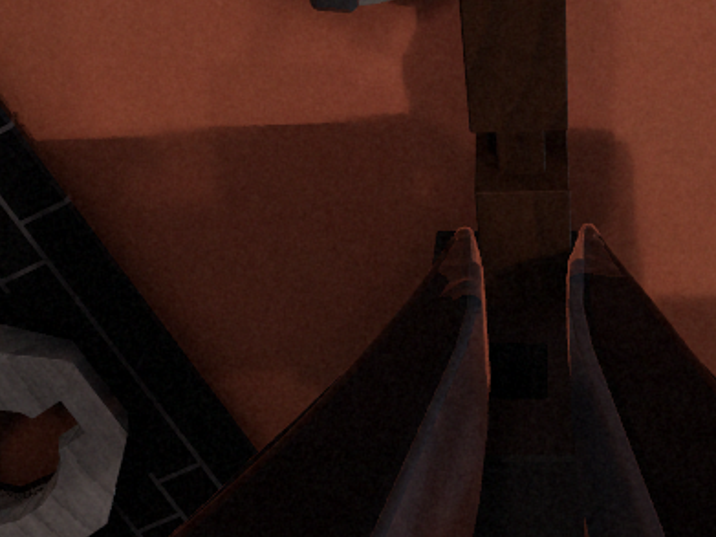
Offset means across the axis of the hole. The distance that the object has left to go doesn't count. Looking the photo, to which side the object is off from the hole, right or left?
Right
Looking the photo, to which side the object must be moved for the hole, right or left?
Left
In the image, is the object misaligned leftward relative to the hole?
No
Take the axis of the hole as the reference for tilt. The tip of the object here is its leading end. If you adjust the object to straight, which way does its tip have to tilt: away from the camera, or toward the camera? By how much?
Toward the camera, 18 degrees
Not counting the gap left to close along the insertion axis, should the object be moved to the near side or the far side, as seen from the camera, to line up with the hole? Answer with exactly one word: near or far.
far
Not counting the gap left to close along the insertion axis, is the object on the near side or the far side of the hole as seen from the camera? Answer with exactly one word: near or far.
near
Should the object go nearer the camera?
No
